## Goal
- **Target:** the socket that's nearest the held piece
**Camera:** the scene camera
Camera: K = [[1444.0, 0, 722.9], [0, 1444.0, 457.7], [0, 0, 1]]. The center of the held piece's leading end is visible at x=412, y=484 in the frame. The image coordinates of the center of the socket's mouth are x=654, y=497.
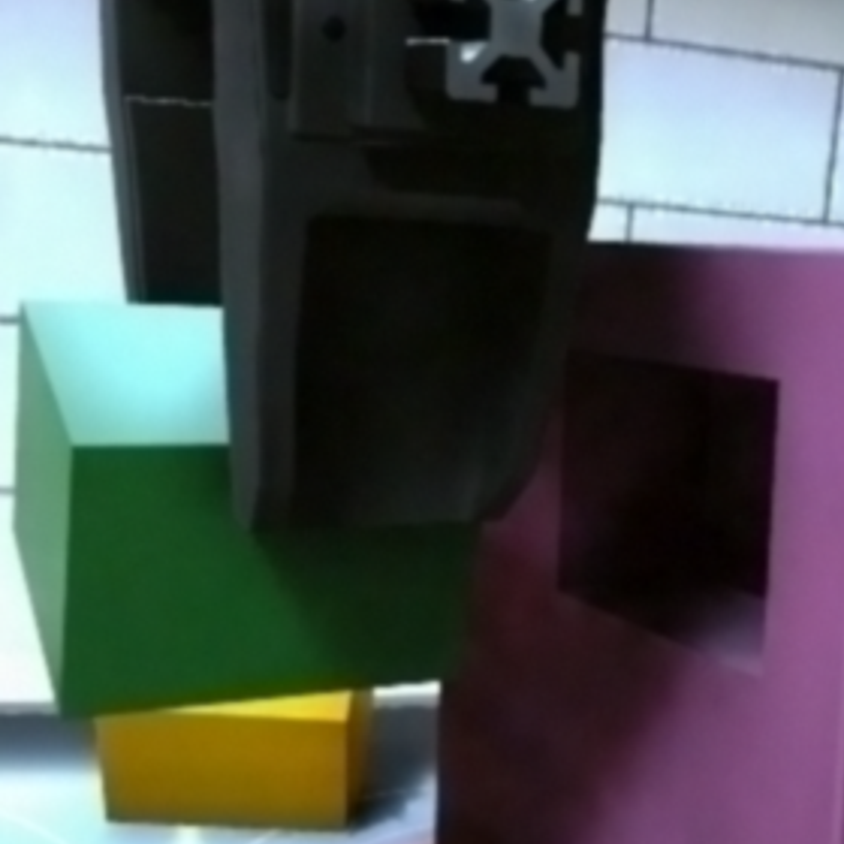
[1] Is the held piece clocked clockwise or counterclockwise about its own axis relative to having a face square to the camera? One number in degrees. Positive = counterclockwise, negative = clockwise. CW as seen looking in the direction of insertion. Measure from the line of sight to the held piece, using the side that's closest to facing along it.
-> -25
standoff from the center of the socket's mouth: 24.9 mm
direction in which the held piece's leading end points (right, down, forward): [0.85, -0.01, 0.53]
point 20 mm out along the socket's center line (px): x=493, y=507
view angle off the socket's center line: 57°
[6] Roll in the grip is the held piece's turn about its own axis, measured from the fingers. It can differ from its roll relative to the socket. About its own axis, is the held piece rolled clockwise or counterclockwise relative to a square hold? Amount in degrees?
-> 10° clockwise
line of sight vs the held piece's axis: 70°
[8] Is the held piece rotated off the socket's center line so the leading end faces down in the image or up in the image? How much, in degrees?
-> 1° down
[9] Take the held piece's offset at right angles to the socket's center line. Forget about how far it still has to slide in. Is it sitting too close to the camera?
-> No
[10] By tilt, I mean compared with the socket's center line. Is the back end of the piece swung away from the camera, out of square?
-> Yes
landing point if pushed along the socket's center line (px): x=611, y=475
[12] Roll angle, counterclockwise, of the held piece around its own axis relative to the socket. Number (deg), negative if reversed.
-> -15
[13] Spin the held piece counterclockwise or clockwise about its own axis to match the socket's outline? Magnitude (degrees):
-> 15° counterclockwise
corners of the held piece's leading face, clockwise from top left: x=372, y=313, x=494, y=441, x=458, y=680, x=348, y=517
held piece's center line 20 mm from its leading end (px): x=220, y=489
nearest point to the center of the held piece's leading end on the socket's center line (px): x=450, y=509
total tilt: 4°
